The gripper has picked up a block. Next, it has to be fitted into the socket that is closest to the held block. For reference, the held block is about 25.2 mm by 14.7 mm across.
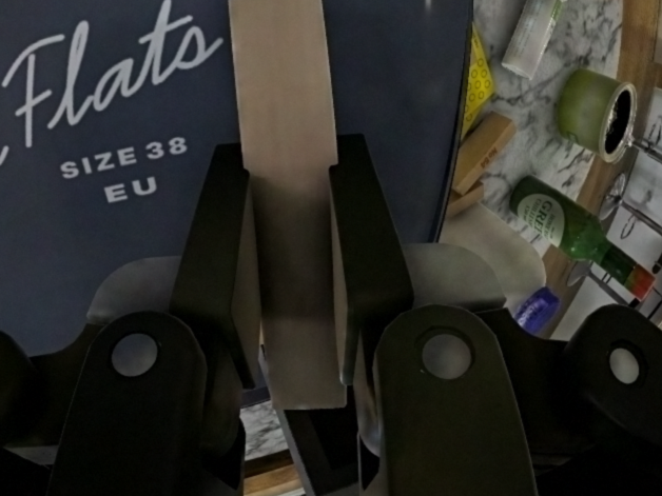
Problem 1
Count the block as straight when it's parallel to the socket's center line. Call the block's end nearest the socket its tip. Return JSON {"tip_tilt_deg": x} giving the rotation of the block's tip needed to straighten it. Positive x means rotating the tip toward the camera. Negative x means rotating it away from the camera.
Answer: {"tip_tilt_deg": -21}
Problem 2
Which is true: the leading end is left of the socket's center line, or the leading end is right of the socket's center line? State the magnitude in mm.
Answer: 9.0 mm left
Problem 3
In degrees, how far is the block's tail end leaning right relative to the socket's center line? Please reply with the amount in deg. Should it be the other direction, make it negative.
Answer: -5
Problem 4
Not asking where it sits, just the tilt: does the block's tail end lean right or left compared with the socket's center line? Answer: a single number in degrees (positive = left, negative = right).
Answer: 5
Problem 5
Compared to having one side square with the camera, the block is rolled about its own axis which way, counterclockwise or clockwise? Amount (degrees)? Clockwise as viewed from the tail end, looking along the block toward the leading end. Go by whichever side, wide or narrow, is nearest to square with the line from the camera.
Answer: 3 degrees clockwise
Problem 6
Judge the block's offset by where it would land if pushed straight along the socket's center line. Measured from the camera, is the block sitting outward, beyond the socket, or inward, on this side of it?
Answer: Inward
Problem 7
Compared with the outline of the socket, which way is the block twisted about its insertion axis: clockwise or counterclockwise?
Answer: It's twisted clockwise.
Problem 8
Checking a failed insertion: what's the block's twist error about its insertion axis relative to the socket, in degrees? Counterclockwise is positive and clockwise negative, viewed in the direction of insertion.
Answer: -20°
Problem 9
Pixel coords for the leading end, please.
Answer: (310, 373)
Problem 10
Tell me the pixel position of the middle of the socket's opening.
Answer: (341, 423)
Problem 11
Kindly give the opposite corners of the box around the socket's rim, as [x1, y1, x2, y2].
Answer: [301, 381, 383, 470]
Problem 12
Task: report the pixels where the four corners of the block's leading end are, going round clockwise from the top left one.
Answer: (282, 345), (339, 342), (346, 408), (271, 411)
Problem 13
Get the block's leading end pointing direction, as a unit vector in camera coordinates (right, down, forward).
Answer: [0.09, 0.98, 0.17]
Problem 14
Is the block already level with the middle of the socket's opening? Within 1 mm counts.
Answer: No
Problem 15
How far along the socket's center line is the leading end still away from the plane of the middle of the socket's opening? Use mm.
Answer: 30.3 mm
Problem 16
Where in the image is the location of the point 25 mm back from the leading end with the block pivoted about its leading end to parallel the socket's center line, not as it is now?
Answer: (310, 298)
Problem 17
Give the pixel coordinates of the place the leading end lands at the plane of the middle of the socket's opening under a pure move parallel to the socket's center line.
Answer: (309, 426)
